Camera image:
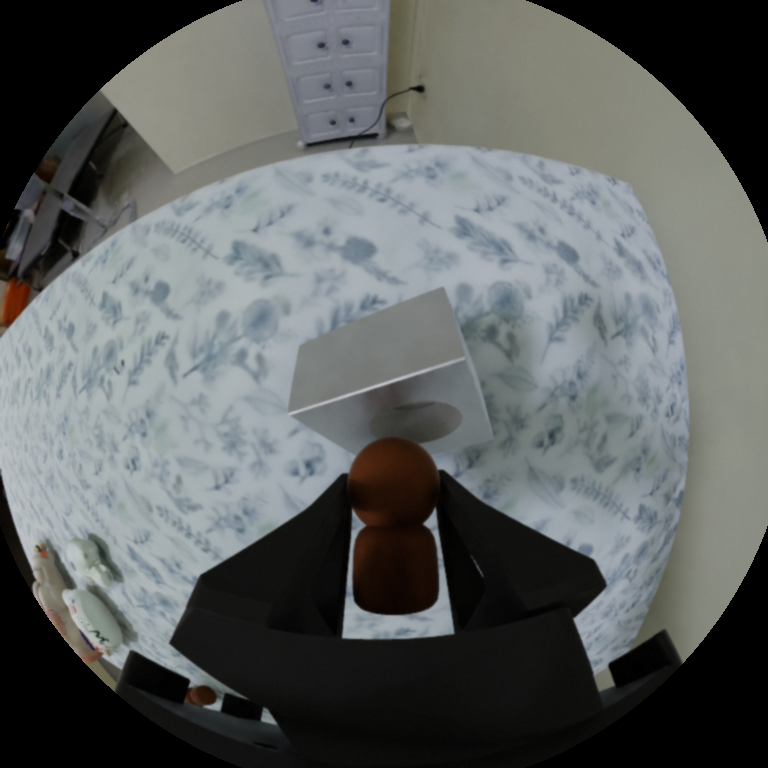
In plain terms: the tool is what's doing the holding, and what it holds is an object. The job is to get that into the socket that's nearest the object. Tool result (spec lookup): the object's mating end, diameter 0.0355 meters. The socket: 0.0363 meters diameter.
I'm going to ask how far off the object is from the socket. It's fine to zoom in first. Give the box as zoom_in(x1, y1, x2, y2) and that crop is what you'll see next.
zoom_in(240, 330, 560, 650)
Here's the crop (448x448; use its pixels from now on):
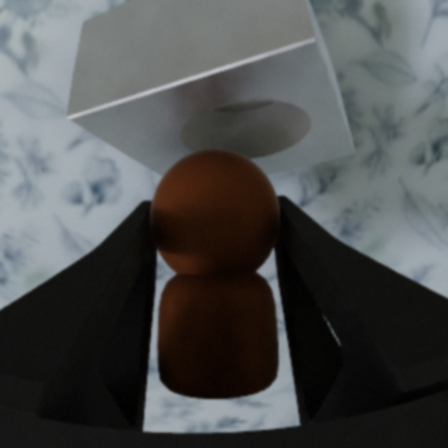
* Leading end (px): [213, 151]
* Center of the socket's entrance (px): [246, 134]
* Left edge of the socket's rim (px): [180, 139]
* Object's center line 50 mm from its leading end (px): [217, 326]
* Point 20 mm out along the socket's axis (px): [253, 203]
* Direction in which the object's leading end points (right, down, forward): [-0.02, -0.89, 0.46]
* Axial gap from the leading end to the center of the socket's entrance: 1.3 mm
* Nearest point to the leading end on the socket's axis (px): [246, 138]
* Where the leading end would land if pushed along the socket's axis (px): [212, 147]

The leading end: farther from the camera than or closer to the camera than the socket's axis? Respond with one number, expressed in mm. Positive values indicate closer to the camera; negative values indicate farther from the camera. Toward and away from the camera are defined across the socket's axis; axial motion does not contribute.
-6.6

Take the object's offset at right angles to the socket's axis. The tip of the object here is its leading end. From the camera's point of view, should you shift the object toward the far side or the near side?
The near side

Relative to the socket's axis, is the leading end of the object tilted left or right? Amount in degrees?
Right, 2.1 degrees

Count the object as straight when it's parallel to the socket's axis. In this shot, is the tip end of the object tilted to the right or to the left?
It's tilted to the right.

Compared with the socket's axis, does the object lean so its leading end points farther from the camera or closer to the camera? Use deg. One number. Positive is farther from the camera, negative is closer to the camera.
-7.7
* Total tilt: 8.0 degrees
